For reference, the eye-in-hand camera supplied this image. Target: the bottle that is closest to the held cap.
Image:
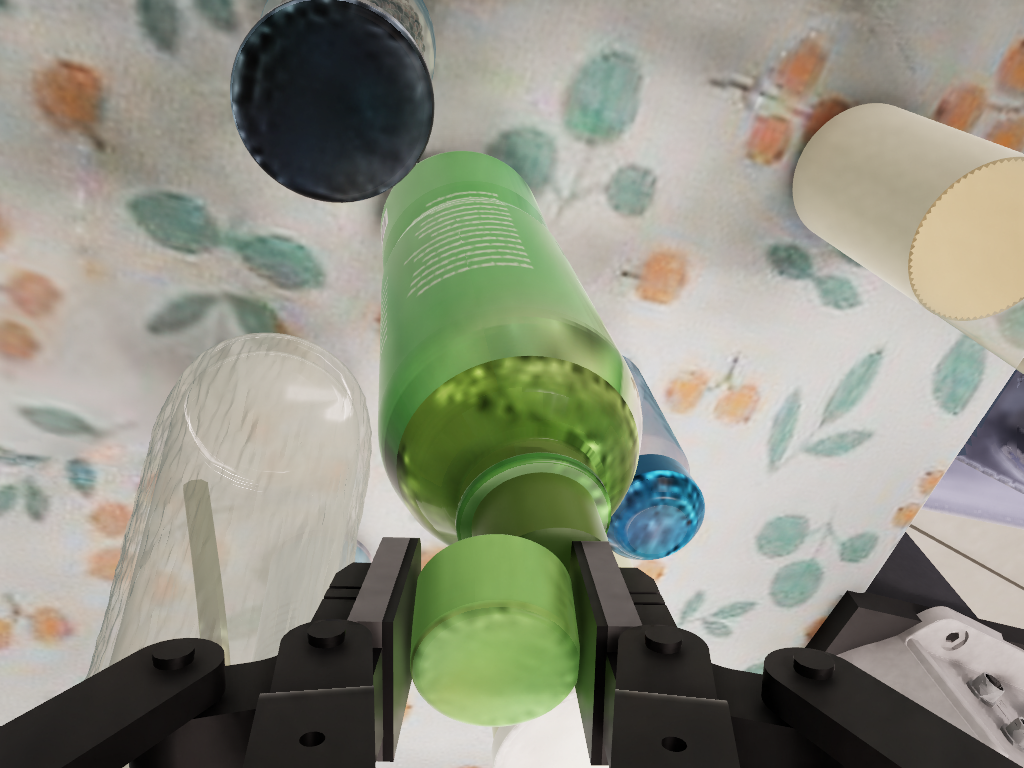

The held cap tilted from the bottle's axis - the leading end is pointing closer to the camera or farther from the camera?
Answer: Farther
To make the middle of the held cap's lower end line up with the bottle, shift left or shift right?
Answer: Right
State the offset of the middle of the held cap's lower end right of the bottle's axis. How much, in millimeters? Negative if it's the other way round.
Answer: -10.6
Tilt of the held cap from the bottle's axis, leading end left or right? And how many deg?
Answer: Right, 5°
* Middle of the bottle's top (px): [549, 582]
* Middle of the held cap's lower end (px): [493, 596]
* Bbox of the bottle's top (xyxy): [480, 527, 616, 632]
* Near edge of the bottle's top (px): [539, 529]
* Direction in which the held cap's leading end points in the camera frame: [-0.04, -0.48, 0.88]
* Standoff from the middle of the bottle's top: 1.8 mm
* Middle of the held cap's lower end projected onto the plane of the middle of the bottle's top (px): [492, 589]
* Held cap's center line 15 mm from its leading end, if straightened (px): [503, 659]
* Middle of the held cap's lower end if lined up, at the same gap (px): [550, 589]
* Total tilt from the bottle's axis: 5°
